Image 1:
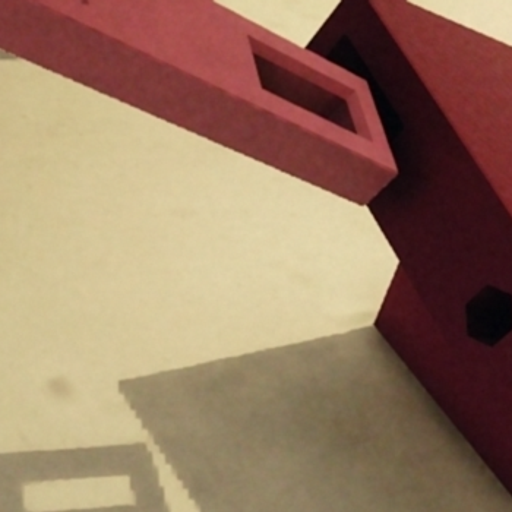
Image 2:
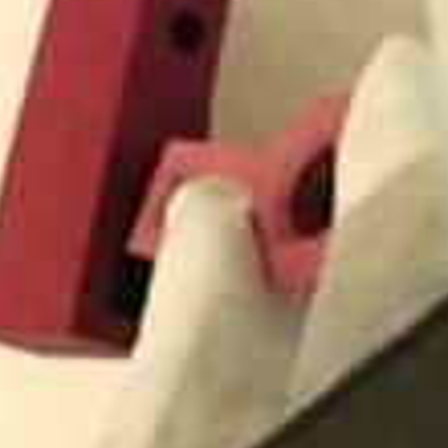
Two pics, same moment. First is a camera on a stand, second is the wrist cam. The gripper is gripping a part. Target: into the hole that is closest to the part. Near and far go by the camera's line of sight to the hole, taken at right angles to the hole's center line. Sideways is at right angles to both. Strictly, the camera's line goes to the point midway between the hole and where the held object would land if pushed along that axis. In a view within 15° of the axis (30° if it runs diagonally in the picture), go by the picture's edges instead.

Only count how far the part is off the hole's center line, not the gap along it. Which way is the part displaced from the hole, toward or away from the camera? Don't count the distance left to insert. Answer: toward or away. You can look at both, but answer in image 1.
toward

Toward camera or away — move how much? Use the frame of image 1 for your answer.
8.1 mm away from the camera.

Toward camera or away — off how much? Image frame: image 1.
8.1 mm toward the camera.

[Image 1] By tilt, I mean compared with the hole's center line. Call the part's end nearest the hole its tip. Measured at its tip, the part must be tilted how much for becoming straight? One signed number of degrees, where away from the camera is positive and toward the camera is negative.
+11°

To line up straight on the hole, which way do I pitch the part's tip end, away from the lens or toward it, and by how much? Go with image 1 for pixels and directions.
Away from the lens, 11°

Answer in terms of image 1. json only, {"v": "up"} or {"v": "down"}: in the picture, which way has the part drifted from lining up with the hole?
{"v": "down"}

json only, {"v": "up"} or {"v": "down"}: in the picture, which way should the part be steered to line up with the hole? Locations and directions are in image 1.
{"v": "up"}

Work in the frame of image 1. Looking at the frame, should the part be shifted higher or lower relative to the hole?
Higher

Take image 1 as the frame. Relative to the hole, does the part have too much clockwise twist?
Yes.

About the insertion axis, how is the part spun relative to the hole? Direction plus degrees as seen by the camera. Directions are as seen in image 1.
CW 4°

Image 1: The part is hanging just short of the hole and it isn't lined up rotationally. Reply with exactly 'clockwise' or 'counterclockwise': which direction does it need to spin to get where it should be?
counterclockwise

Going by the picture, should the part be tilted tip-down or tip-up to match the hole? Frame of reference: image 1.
tip-up
